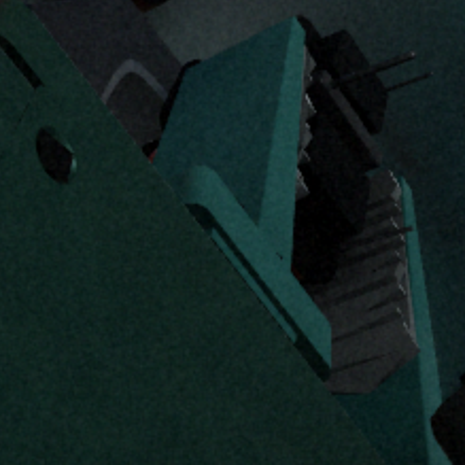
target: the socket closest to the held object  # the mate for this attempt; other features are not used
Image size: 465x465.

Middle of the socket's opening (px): x=134, y=192
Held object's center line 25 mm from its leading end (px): x=293, y=143
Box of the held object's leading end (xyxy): [104, 53, 259, 330]
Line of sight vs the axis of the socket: 53.4 degrees
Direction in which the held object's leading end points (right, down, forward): [-0.79, 0.38, 0.48]
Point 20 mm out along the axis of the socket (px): x=210, y=163
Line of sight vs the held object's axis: 55.7 degrees

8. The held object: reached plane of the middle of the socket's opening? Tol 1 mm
No
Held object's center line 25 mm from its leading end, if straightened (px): x=294, y=142
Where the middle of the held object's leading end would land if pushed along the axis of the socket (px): x=145, y=197
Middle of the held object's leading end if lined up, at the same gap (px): x=181, y=174

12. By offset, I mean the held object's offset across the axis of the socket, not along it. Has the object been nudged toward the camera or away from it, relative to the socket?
Away from it

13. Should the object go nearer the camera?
Yes

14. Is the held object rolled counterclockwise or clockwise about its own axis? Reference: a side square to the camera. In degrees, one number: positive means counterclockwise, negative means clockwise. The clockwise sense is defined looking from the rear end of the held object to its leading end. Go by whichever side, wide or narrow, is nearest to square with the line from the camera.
32.0

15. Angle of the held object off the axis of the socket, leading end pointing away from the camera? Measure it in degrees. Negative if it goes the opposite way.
1.1

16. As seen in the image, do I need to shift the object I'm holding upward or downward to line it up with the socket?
upward

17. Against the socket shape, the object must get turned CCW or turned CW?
CCW

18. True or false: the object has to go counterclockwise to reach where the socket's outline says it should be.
True.
